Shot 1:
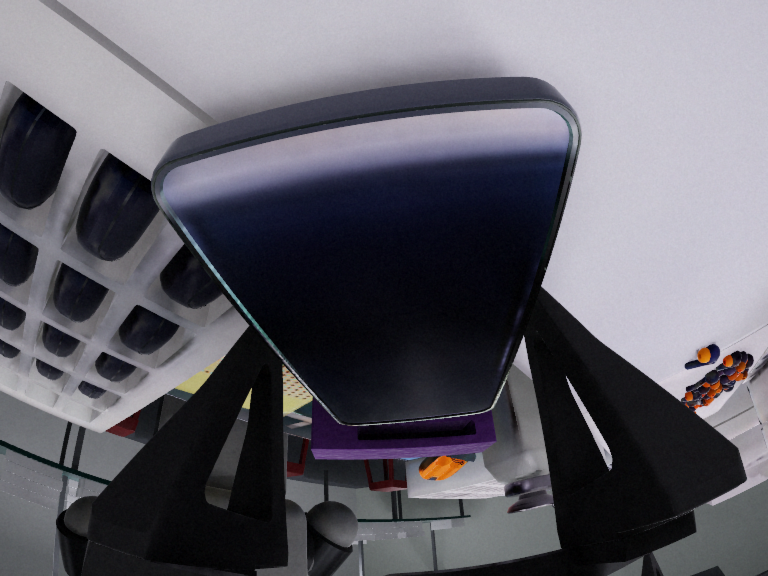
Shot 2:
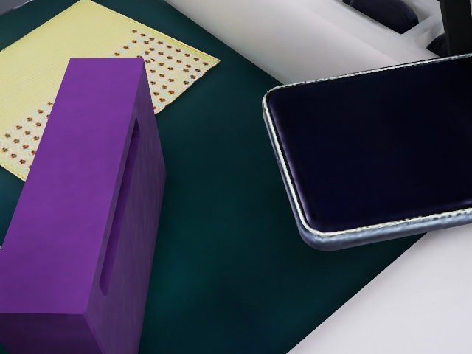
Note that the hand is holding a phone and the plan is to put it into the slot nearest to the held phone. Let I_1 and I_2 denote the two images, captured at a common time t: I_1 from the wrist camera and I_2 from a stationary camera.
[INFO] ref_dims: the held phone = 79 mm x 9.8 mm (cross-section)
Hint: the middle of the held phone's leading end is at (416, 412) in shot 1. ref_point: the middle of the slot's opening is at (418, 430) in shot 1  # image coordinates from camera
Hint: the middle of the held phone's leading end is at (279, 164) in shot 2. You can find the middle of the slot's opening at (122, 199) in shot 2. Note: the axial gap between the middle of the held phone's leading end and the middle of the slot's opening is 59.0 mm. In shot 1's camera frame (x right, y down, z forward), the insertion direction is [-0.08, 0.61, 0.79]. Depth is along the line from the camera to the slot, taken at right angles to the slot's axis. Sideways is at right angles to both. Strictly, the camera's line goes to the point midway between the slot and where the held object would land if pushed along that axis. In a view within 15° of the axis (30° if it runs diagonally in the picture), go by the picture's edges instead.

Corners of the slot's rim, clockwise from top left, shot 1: (357, 424), (474, 419), (476, 434), (357, 440)
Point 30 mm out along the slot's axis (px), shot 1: (426, 416)
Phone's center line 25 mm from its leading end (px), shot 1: (412, 397)
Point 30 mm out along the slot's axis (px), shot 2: (201, 199)
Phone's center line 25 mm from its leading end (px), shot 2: (344, 152)
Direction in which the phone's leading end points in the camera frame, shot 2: [-0.98, 0.18, -0.06]
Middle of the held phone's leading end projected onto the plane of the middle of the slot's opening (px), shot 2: (124, 164)
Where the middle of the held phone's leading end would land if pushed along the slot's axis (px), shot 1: (402, 441)
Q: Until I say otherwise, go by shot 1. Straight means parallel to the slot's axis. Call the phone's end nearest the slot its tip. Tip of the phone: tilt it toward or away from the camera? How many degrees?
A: Toward, 8°
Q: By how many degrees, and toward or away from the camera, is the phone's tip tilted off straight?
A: 8 degrees, away from the camera.
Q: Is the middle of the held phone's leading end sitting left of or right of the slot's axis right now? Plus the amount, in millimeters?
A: 5.9 mm left
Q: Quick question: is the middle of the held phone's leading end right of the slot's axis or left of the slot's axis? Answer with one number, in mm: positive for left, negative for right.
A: 5.9
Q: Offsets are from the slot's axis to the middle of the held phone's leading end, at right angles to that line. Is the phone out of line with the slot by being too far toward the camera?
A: Yes
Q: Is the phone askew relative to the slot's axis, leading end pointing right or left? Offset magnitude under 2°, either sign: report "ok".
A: Right
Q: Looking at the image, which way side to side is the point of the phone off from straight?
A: Right
